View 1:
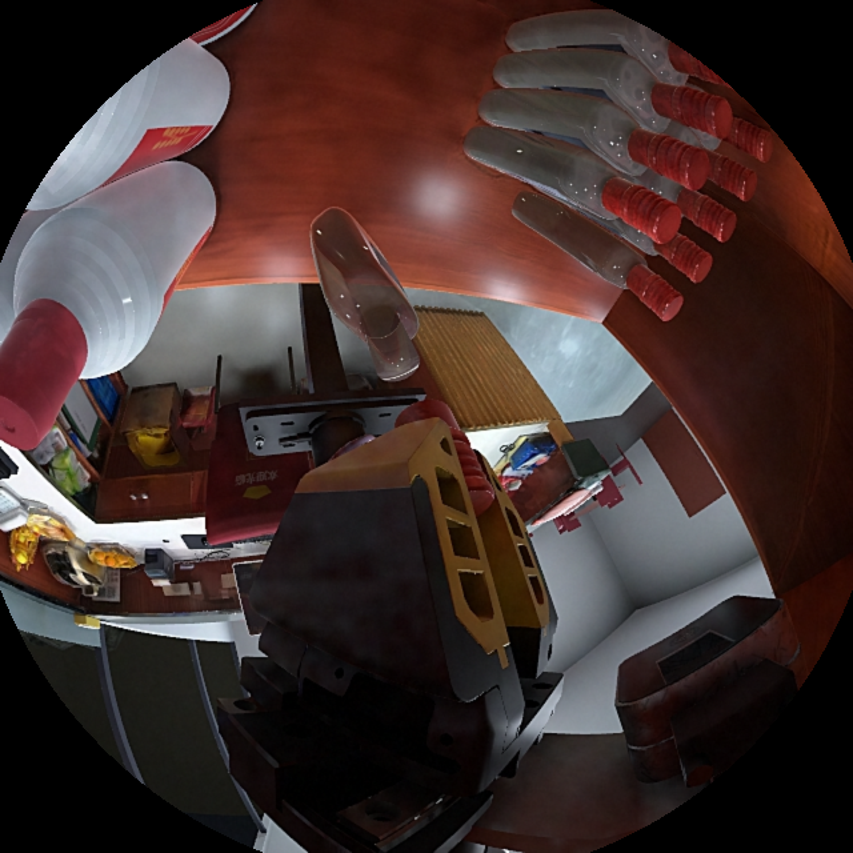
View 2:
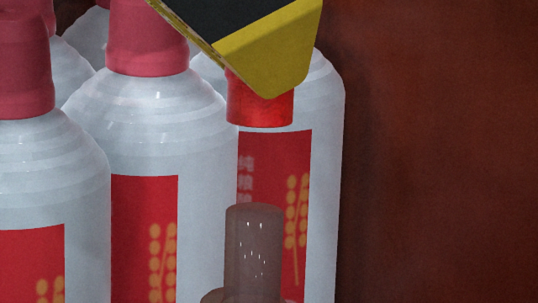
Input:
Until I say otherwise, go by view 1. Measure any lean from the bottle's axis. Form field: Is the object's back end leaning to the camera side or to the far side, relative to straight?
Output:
The back end leans 8° to the camera side.
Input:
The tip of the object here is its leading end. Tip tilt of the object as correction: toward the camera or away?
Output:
As correction, the tip should be tilted 8° toward the camera.
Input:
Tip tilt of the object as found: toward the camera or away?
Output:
As found, the tip is tilted 8° away from the camera.
